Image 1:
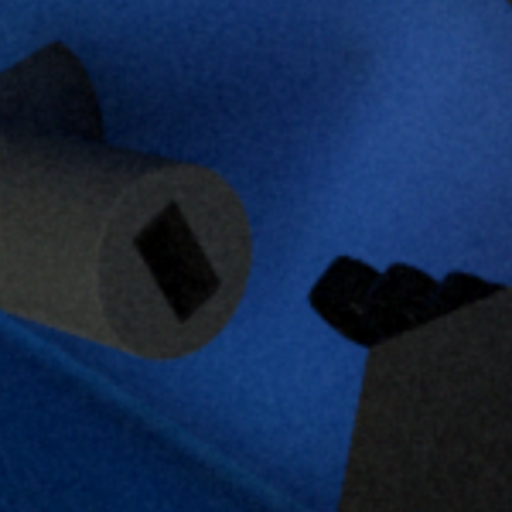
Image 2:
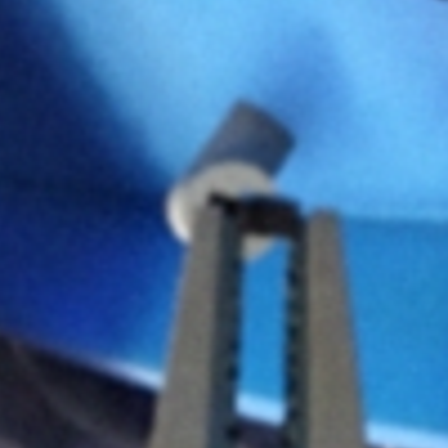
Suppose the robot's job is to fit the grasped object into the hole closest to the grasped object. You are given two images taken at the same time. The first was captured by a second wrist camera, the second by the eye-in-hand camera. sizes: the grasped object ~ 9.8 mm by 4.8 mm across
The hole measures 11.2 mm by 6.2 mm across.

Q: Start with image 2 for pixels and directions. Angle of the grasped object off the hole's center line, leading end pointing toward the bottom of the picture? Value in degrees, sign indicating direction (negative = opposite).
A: 0
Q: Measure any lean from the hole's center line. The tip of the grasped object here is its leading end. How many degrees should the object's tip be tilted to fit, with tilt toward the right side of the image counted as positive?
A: -10°
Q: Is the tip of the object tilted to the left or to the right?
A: The tip is tilted to the right.
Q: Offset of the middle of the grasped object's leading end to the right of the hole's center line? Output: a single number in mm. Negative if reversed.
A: 4
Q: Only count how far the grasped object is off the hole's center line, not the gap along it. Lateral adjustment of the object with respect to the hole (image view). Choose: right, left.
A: Left
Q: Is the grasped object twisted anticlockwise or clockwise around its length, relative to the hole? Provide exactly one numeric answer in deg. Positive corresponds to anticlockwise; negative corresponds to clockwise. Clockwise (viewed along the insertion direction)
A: 9
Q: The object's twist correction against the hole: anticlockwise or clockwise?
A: The twist correction is clockwise.
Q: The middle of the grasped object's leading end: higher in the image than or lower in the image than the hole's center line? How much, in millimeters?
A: 2 mm higher
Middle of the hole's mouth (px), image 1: [177, 263]
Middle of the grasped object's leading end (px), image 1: [330, 298]
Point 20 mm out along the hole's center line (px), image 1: [300, 297]
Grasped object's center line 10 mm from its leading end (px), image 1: [389, 308]
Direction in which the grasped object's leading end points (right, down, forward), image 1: [-0.65, -0.13, 0.75]
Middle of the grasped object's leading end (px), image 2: [266, 204]
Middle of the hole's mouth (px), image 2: [233, 212]
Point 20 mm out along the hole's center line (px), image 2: [247, 216]
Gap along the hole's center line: 20 mm
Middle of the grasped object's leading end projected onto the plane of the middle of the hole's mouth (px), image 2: [250, 202]
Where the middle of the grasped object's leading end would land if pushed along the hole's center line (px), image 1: [207, 264]
